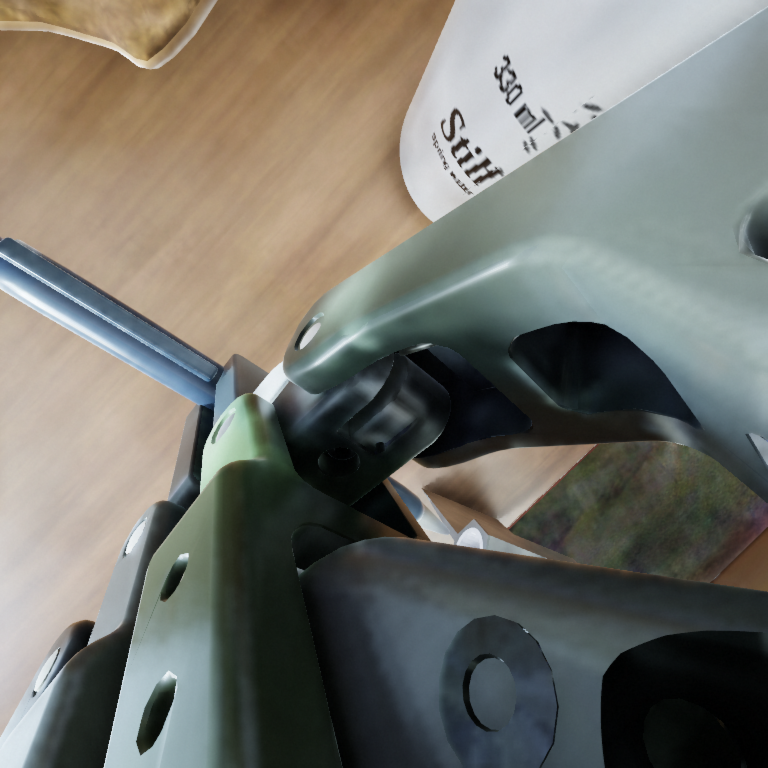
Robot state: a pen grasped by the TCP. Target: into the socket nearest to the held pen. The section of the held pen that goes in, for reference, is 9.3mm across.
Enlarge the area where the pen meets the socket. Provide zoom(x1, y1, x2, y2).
zoom(370, 490, 510, 630)
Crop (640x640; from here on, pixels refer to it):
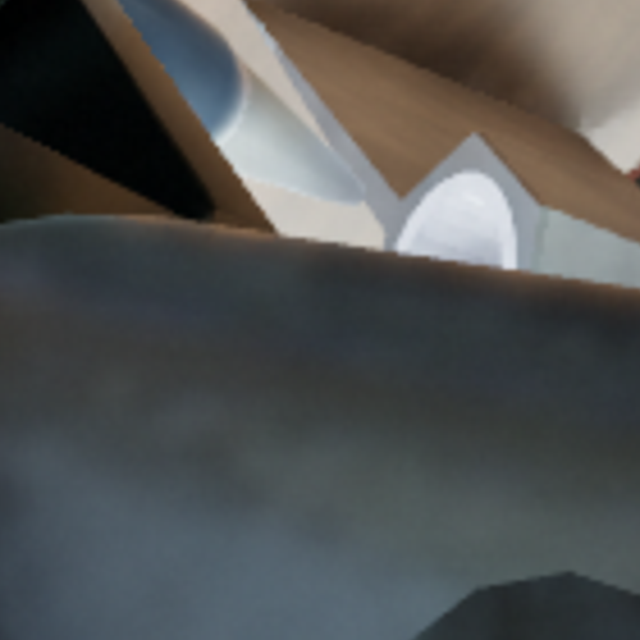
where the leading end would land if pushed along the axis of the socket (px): [435, 227]

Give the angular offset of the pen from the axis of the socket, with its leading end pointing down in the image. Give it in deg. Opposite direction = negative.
7

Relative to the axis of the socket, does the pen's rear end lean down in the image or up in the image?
up
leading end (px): [361, 198]

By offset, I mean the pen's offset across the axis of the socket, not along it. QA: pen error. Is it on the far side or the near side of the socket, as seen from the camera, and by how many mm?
Far side, 3.4 mm

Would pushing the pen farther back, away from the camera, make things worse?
Yes
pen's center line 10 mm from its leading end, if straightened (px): [235, 148]

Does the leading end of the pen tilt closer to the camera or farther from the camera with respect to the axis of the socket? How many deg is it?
15° farther

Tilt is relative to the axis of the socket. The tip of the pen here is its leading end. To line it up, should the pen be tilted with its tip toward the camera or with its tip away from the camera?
Tilt it 15° with its tip toward the camera.
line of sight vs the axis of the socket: 59°
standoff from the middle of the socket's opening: 6.0 mm
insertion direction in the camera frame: [0.89, 0.41, 0.21]
